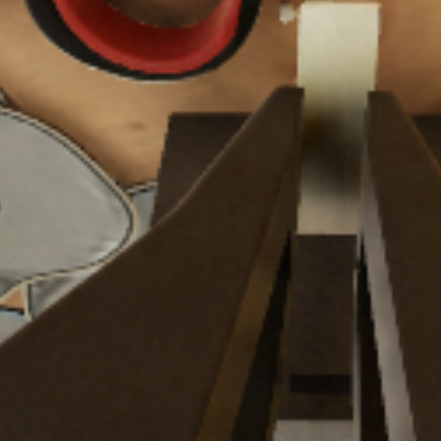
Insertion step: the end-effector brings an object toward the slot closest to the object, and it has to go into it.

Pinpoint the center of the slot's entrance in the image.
[326, 384]

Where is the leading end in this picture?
[327, 231]

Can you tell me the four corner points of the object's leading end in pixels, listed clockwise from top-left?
[291, 225], [364, 228], [364, 237], [290, 234]

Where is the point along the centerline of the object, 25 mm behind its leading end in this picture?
[336, 44]

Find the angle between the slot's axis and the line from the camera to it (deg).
27°

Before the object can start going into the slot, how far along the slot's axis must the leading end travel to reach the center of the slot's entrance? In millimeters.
19.5 mm

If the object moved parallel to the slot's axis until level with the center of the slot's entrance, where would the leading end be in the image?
[332, 321]

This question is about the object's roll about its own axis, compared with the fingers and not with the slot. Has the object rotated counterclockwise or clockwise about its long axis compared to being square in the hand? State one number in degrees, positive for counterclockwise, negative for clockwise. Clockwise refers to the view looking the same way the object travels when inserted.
+1

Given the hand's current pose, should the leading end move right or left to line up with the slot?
left

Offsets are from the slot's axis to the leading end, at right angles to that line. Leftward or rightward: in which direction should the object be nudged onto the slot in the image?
Leftward

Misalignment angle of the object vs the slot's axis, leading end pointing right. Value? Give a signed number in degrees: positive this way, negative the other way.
-5

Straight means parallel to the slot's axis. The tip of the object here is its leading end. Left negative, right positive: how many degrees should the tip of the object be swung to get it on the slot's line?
5°

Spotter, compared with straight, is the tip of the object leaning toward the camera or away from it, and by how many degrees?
Toward the camera, 15°

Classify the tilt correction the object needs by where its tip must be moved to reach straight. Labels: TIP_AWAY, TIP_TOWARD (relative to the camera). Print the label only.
TIP_AWAY

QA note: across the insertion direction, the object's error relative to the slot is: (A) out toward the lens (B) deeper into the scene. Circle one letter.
B

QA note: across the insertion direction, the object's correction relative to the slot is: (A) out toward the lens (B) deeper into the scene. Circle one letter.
A
